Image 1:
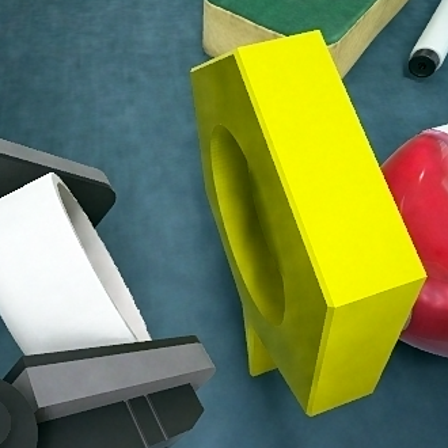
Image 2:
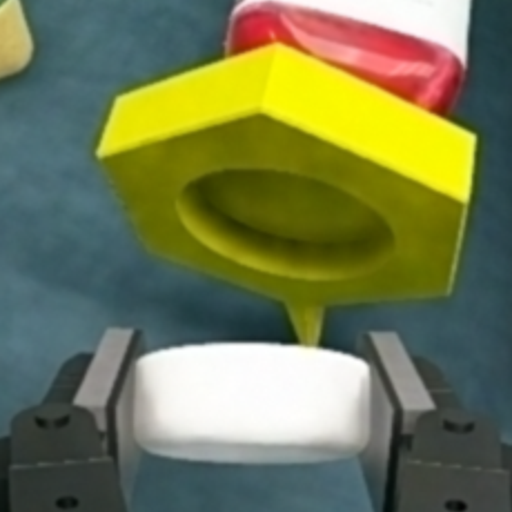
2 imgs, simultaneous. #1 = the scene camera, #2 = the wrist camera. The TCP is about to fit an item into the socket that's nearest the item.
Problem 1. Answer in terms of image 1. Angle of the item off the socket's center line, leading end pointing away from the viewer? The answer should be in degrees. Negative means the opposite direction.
1
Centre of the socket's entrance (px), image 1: [242, 225]
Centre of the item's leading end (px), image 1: [106, 266]
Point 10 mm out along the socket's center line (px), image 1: [195, 239]
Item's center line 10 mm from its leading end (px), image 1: [58, 292]
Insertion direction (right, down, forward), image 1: [0.95, -0.27, 0.17]
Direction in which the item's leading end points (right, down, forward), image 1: [0.86, -0.47, 0.19]
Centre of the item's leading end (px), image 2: [252, 369]
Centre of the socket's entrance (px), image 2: [284, 230]
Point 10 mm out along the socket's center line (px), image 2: [273, 277]
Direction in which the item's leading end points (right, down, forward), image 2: [0.03, -0.96, 0.28]
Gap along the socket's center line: 28.1 mm
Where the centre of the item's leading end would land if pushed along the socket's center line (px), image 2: [285, 230]
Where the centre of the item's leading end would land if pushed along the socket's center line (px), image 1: [242, 226]
